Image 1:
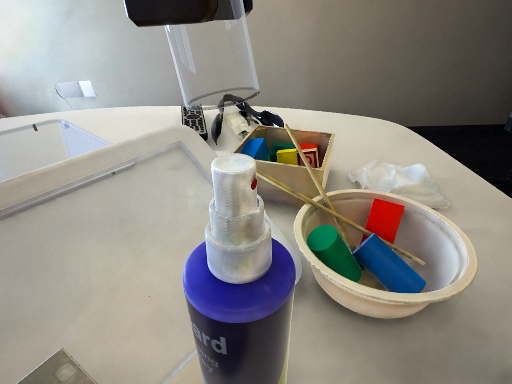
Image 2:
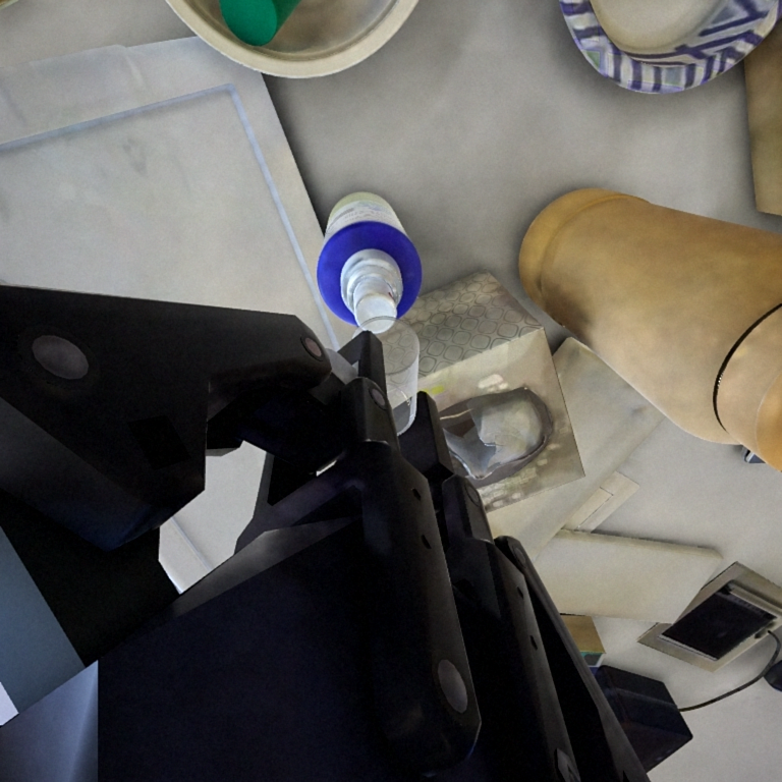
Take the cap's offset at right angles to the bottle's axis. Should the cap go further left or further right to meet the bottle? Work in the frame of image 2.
left
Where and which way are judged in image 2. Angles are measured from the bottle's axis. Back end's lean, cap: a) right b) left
b
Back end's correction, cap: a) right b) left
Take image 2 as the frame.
a
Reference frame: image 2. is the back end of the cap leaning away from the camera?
yes
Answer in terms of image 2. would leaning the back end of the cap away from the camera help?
no
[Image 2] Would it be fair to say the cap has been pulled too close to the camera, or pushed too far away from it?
pushed
